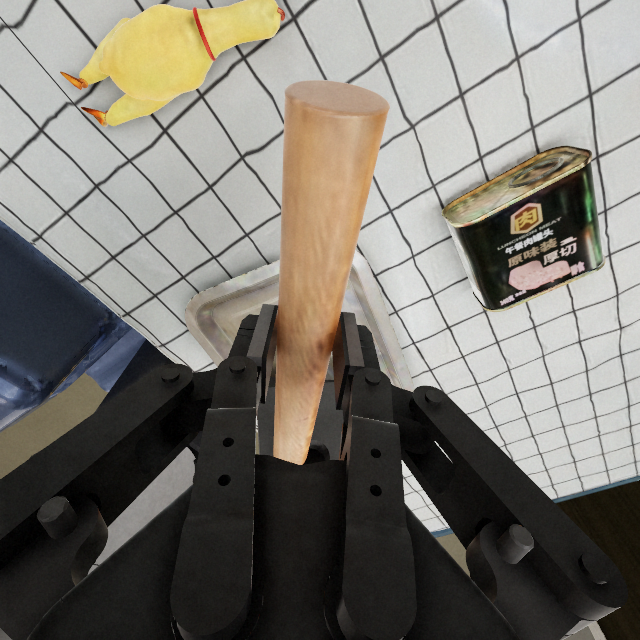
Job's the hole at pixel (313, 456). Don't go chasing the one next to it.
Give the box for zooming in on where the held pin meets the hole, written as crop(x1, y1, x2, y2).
crop(200, 350, 360, 510)
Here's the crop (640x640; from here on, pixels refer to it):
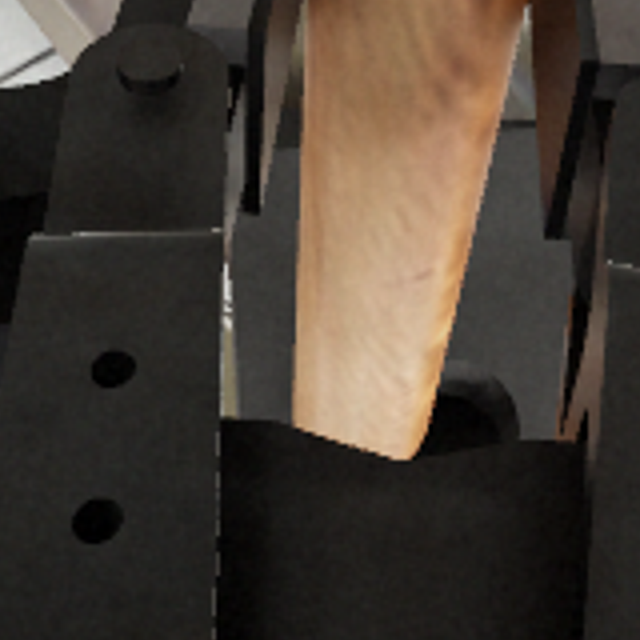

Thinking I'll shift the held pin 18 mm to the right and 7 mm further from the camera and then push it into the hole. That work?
Yes. It's already straight, so go ahead.
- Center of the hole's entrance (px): (453, 426)
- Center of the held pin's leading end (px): (361, 409)
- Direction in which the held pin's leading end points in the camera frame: [-0.11, 0.66, 0.75]
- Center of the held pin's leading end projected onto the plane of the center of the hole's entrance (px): (357, 434)
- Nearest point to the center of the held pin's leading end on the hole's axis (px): (461, 401)
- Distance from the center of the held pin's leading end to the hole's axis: 19 mm
